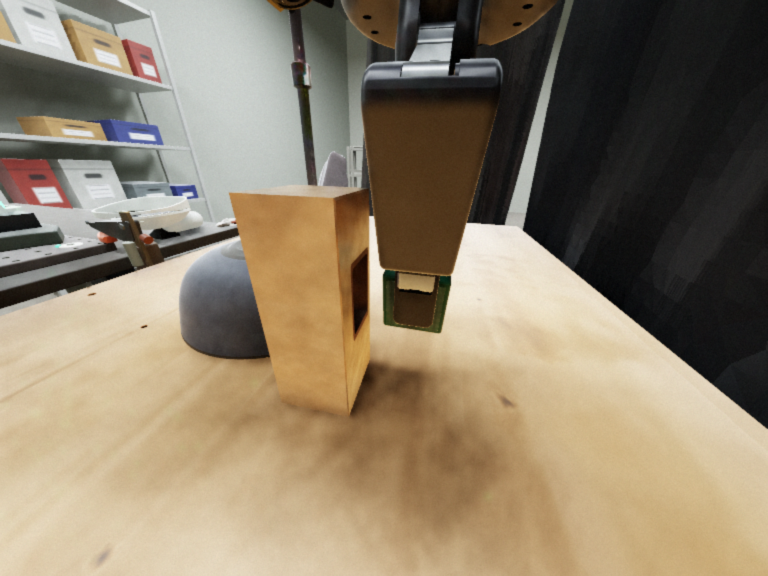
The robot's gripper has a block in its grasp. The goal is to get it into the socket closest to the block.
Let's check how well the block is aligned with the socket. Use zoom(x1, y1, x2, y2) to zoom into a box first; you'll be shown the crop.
zoom(300, 200, 460, 360)
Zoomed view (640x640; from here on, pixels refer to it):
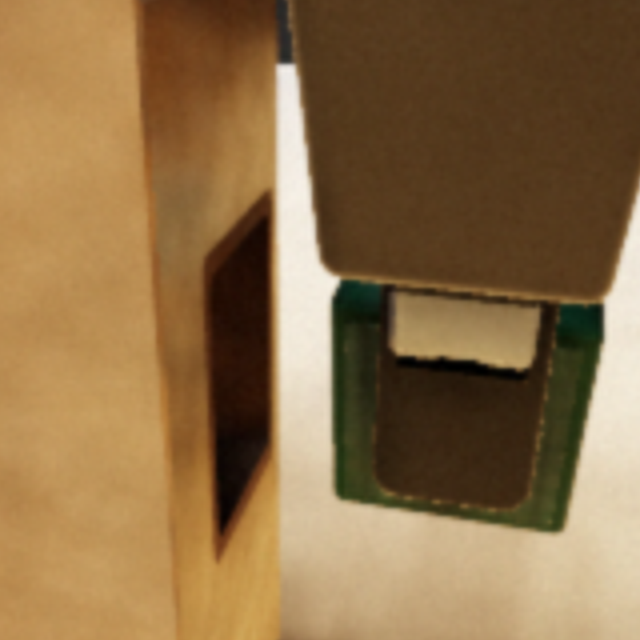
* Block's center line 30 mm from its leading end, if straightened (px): (544,380)
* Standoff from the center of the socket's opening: 13.0 mm
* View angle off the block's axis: 80.3°
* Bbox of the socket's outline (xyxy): [208, 210, 269, 542]
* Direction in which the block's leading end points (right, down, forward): [-0.98, -0.13, 0.18]
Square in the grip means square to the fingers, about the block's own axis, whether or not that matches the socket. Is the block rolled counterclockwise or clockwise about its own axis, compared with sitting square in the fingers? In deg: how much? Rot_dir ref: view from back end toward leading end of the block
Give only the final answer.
Counterclockwise, 9.8°
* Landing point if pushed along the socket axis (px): (266,348)
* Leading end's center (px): (347,357)
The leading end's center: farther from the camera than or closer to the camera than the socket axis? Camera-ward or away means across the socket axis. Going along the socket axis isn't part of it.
Farther
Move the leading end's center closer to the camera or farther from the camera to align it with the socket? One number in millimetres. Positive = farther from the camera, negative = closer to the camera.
-11.8
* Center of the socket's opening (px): (243,373)
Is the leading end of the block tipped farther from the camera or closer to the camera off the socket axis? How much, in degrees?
Farther, 0.6°
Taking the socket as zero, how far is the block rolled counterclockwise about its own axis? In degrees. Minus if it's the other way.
11.7
